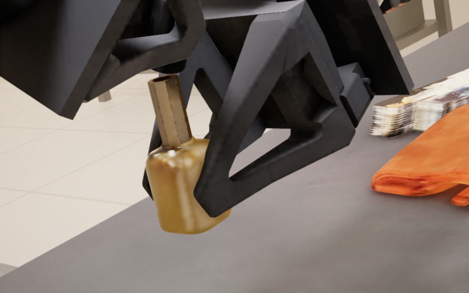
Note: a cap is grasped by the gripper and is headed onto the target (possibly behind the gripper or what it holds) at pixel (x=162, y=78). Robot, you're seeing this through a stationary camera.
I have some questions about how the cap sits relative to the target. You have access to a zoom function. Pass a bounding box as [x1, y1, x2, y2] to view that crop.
[110, 0, 210, 100]
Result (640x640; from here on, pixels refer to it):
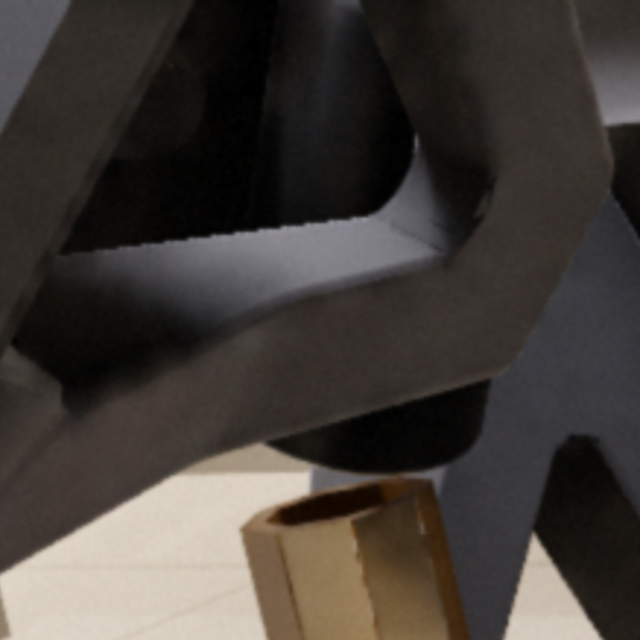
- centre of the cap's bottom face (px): [349, 418]
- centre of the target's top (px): [335, 503]
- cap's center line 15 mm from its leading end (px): [387, 190]
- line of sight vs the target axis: 79 degrees
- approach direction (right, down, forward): [0.20, 0.94, 0.28]
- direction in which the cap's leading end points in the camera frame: [-0.19, 0.84, 0.52]
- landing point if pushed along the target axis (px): [367, 495]

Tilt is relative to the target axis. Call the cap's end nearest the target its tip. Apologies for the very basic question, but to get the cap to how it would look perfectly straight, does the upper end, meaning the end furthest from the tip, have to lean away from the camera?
Yes

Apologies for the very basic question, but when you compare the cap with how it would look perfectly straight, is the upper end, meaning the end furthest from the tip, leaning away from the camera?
No

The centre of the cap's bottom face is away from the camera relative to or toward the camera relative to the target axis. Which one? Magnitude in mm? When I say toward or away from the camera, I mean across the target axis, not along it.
away, 0.3 mm

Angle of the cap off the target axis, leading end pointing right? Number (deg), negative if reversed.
-20
